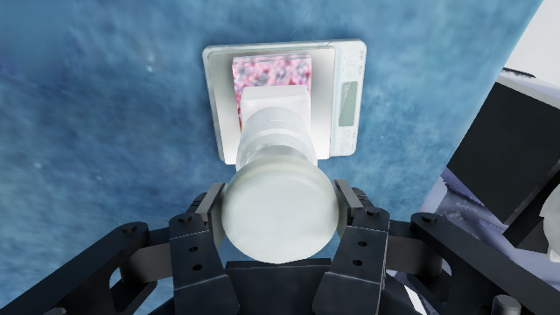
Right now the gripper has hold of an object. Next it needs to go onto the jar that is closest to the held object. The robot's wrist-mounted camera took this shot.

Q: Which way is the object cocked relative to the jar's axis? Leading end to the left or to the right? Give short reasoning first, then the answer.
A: Leading end at (279, 205)
10 mm back along its center line: (280, 217)
If it were straight, that would be at (280, 219)
The difference has a component of 0.7 px to the left
At about 2.15 px/mm, that's 0.7 / 2.15 = 0.3 mm
Its tail end leans asin(0.3 / 10) = 2° that way, so its leading end points to the right
Answer: right

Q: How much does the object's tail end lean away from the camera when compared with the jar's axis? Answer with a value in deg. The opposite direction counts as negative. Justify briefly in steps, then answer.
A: If it were straight, the object would be seen about 40° from end-on
It's seen about 34° from end-on
Its tail end leans 40 - 34 = 6° nearer to the camera, so its leading end points further from the camera
Answer: -6

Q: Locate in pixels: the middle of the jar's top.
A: (277, 175)

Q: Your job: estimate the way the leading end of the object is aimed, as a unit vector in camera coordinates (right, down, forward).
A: [-0.01, -0.42, 0.91]

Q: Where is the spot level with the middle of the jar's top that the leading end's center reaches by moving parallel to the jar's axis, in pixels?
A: (277, 175)

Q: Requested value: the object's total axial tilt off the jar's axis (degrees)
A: 7 degrees

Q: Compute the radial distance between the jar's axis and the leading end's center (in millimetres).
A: 0.4 mm
